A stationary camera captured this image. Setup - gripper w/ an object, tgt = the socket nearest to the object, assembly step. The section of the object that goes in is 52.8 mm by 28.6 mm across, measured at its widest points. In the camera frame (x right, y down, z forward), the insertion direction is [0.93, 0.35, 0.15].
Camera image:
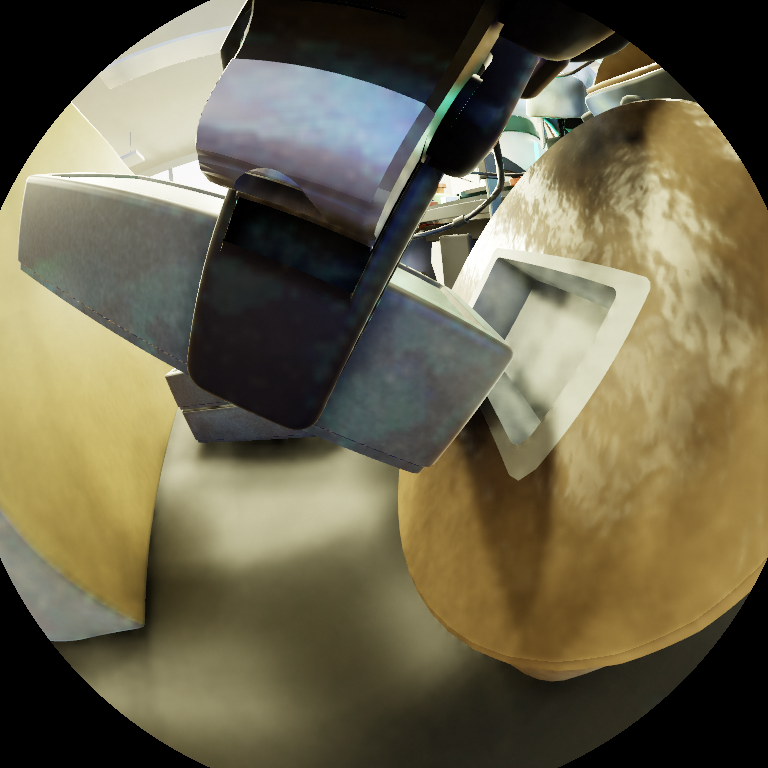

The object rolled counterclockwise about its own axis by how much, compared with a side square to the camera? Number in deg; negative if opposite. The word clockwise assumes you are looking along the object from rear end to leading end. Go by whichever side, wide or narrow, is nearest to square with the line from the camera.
-17

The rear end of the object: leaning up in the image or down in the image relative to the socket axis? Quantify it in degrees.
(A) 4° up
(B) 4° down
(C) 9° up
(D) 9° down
A

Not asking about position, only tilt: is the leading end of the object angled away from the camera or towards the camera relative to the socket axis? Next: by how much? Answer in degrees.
away, 1°

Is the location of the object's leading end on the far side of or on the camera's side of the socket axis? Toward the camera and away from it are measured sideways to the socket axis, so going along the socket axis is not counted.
far side

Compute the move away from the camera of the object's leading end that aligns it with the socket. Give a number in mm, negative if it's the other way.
-6

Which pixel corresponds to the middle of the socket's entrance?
(508, 323)

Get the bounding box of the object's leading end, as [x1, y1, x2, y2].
[413, 291, 522, 480]

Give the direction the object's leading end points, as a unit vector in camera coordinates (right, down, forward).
[0.90, 0.40, 0.18]

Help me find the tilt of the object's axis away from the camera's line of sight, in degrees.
70°

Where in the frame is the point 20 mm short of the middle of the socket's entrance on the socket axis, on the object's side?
(428, 283)

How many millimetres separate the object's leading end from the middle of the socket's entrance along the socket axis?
8 mm

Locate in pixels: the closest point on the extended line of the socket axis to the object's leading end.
(480, 308)

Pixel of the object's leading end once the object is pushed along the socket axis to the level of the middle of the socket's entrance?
(473, 373)

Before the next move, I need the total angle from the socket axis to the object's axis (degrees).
4°
